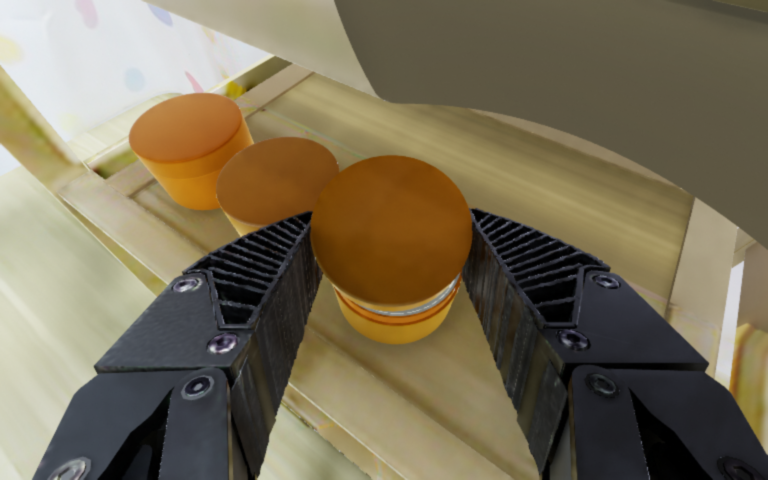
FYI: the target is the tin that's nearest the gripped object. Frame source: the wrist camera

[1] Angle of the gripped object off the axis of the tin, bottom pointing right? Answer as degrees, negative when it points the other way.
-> 0
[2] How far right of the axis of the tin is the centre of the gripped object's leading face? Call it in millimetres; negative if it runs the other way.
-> -2.1
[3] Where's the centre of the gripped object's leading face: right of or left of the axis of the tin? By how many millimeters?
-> Left, 2.1 mm
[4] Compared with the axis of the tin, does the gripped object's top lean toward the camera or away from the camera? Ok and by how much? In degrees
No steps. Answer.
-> Toward, 15°
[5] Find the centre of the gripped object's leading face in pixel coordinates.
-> [390, 236]
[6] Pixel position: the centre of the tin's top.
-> [396, 253]
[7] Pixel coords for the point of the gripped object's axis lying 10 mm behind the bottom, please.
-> [390, 225]
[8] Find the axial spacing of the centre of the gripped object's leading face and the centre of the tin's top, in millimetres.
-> 11.1 mm
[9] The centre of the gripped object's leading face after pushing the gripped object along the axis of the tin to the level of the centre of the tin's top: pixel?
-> [390, 253]
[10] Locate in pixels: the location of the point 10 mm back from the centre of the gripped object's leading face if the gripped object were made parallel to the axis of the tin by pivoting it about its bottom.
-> [391, 218]
